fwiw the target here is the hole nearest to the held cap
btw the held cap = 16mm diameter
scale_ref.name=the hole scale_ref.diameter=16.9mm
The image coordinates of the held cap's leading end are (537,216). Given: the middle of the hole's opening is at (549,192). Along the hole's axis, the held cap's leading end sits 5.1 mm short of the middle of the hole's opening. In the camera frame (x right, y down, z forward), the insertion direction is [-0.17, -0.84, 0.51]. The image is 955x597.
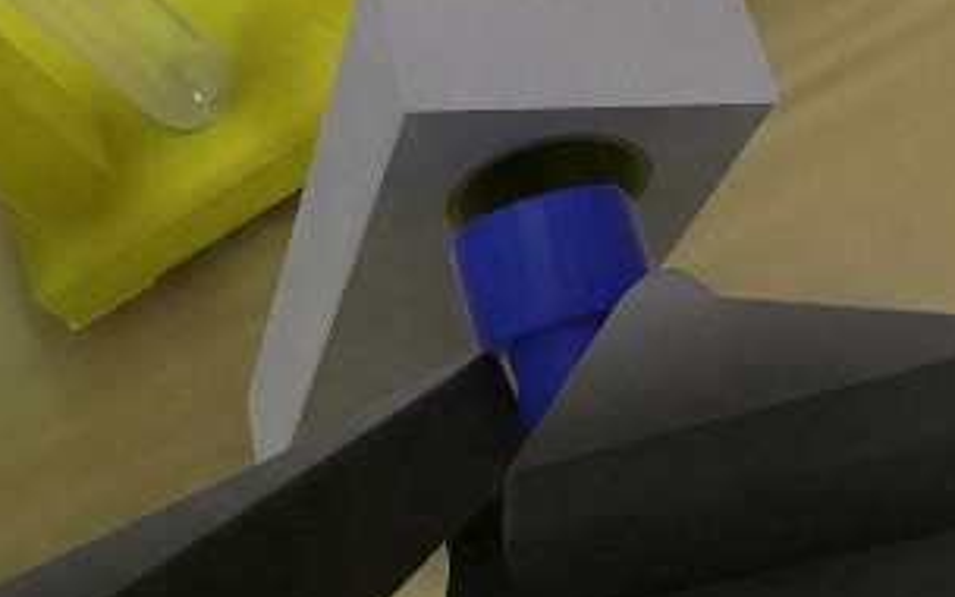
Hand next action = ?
Tilt the held cap's back end 3° left and 16° to the near side, pivoting on its leading end. Move the held cap 1.6 mm right and 5.5 mm to the far side. Then push it straight in.
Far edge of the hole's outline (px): (559,234)
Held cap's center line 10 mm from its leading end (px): (570,327)
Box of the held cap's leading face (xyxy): [447, 182, 627, 248]
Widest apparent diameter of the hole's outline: 189 px
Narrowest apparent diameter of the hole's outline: 92 px
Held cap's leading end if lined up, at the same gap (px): (562,240)
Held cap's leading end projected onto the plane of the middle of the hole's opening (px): (524,167)
